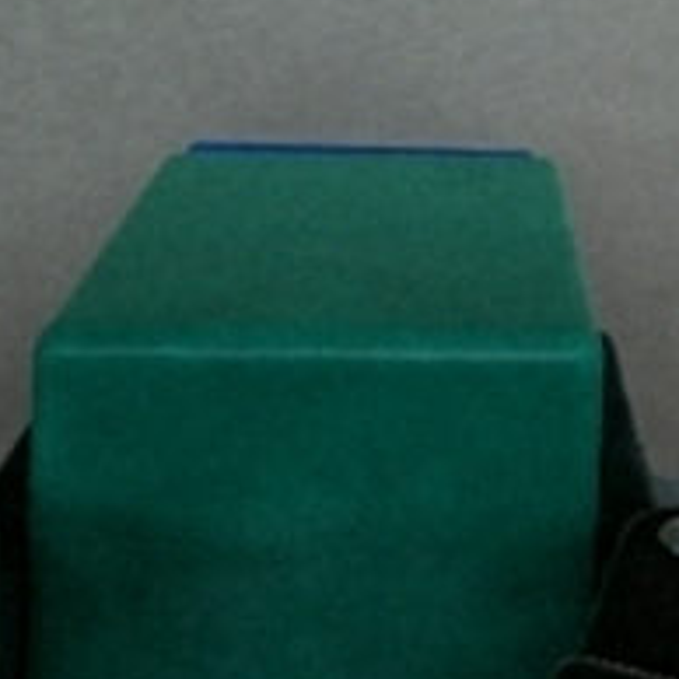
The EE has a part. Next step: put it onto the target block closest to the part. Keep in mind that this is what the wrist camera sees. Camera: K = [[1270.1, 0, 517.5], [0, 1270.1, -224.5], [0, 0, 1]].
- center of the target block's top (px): [355, 333]
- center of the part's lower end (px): [358, 345]
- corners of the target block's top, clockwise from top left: [184, 142], [539, 152], [533, 533], [144, 540]
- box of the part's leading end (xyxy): [156, 148, 558, 539]
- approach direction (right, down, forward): [-0.16, 0.30, 0.94]
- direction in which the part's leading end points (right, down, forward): [-0.05, -0.03, 1.00]
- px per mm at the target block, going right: 7.5
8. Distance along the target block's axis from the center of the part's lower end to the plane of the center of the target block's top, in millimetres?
Hard to tell when looking along the axis: probably 4 to 24 mm. A look from the side would help.
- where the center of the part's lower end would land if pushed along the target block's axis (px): [353, 334]
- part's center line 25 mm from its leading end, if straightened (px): [368, 373]
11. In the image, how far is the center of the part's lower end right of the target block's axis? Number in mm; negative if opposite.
-0.2
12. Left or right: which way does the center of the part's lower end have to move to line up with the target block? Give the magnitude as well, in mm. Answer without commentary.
0.2 mm right
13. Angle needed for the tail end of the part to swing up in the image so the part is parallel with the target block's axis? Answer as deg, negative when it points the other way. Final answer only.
+19
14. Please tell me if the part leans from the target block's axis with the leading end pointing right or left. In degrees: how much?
6° right
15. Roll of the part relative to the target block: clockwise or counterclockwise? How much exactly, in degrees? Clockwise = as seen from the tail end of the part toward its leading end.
2° counterclockwise
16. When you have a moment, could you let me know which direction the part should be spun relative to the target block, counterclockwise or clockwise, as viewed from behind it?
Clockwise
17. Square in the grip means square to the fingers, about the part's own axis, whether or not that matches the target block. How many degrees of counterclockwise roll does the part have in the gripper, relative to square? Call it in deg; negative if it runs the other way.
+1
